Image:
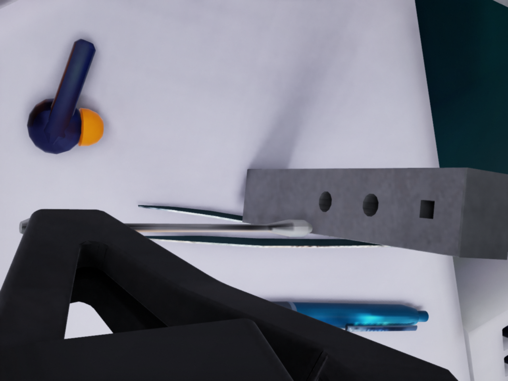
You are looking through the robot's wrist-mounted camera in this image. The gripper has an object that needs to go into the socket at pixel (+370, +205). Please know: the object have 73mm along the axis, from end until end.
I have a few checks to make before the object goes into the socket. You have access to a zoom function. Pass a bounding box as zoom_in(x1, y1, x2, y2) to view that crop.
zoom_in(180, 80, 420, 320)
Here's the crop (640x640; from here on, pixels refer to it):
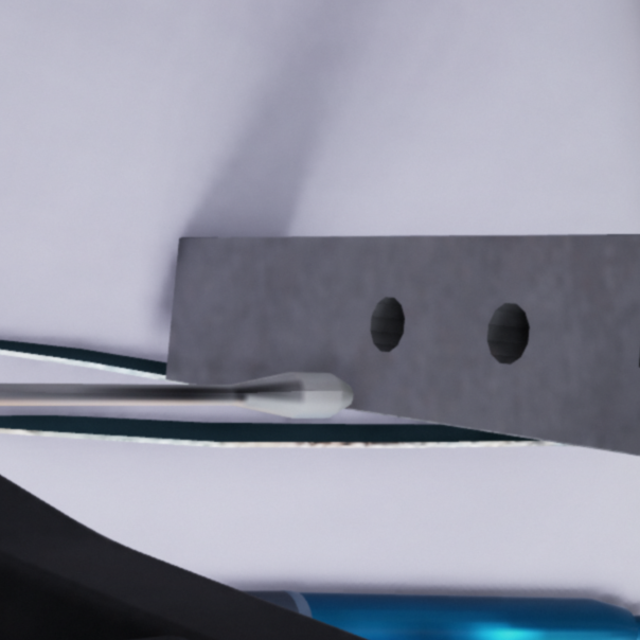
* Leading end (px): (346, 395)
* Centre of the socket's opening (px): (507, 333)
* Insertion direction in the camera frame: [0.86, 0.09, 0.50]
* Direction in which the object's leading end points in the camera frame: [0.82, 0.04, 0.57]
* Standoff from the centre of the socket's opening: 15.1 mm
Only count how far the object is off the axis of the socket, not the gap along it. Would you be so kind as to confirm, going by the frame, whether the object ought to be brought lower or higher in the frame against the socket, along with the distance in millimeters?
Higher, 7.6 mm
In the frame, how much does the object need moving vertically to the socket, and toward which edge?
7.6 mm, toward the top edge
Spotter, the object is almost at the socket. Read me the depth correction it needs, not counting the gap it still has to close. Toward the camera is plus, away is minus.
+5.8 mm
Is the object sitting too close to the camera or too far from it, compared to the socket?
Too far
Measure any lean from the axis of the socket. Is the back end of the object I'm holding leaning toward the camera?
Yes.
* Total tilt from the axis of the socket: 5°
